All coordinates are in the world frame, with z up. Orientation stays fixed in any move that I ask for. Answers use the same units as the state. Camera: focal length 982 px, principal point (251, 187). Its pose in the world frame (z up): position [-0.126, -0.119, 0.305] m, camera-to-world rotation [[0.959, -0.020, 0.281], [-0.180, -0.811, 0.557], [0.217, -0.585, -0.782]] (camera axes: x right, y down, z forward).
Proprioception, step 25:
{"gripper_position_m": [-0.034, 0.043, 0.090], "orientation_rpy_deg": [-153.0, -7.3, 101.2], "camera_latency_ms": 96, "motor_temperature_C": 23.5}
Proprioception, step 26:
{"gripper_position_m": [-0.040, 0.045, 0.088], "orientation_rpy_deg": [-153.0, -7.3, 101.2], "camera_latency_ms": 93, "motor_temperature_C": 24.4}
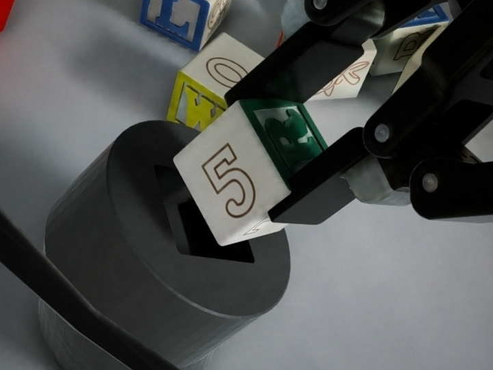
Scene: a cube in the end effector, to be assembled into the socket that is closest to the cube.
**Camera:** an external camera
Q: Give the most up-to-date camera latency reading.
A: 93 ms
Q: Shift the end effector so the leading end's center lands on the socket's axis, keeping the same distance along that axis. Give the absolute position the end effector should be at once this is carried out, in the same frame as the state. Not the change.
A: [-0.038, 0.047, 0.087]
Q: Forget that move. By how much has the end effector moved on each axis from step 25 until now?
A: [-0.006, 0.002, -0.002]
